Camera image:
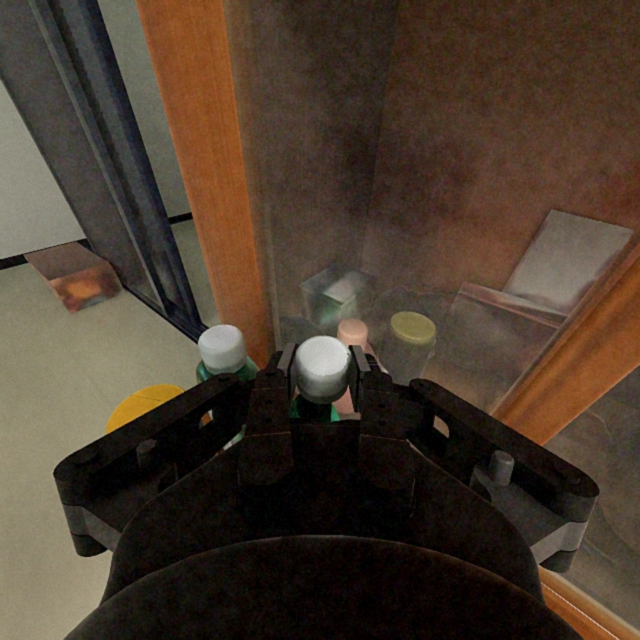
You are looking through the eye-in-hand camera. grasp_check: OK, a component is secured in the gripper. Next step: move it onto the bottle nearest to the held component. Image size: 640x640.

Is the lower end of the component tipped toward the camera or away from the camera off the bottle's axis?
away
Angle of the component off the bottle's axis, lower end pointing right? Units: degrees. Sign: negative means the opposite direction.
0
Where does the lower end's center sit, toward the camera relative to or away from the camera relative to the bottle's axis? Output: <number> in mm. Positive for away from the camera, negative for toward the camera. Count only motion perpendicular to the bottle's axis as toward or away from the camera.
12.3
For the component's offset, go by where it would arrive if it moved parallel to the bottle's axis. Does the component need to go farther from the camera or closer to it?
Closer to the camera, by 12.3 mm.
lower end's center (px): (322, 379)
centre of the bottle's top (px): (312, 404)
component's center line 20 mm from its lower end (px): (323, 359)
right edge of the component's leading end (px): (348, 380)
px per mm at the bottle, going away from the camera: 1.5
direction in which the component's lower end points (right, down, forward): [-0.03, 0.70, 0.71]
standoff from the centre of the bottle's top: 7.7 mm
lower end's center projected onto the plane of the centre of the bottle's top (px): (321, 387)
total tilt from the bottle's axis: 6°
